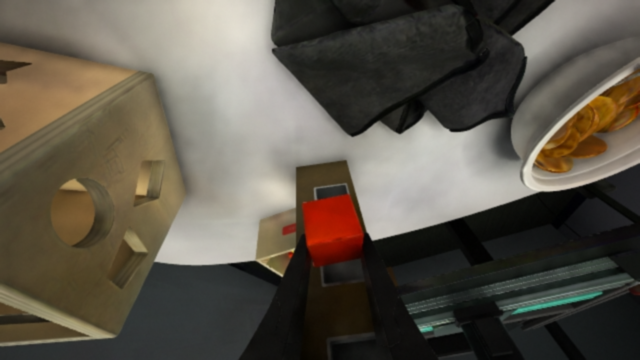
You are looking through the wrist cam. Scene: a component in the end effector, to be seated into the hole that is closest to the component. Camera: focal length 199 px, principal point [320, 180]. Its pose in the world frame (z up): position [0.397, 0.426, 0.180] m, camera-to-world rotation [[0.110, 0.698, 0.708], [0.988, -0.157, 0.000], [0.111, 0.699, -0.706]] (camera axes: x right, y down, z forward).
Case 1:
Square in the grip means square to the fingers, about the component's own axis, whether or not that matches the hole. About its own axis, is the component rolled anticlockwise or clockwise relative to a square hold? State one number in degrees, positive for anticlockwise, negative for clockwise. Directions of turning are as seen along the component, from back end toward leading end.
11
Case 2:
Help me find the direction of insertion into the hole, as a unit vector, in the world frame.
[1.00, 0.00, 0.00]
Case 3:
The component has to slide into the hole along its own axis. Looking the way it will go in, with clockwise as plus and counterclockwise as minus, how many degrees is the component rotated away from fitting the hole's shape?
-4°
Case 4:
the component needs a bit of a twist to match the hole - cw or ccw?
cw
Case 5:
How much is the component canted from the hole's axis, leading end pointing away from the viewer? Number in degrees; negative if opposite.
0
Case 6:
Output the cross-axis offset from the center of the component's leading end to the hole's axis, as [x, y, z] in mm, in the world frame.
[0.0, 5.2, 0.0]
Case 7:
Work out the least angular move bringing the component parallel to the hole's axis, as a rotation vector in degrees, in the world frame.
[0, 0, 0]
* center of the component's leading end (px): [333, 242]
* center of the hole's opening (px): [342, 260]
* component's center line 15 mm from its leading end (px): [331, 229]
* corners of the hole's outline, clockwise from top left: [320, 244], [358, 239], [368, 278], [324, 284]
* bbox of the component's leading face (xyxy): [308, 219, 362, 268]
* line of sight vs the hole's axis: 23°
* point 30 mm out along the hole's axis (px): [341, 241]
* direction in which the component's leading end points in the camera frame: [0.11, 0.70, 0.71]
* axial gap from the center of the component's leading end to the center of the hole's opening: 30.7 mm
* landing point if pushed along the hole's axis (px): [335, 261]
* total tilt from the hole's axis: 0°
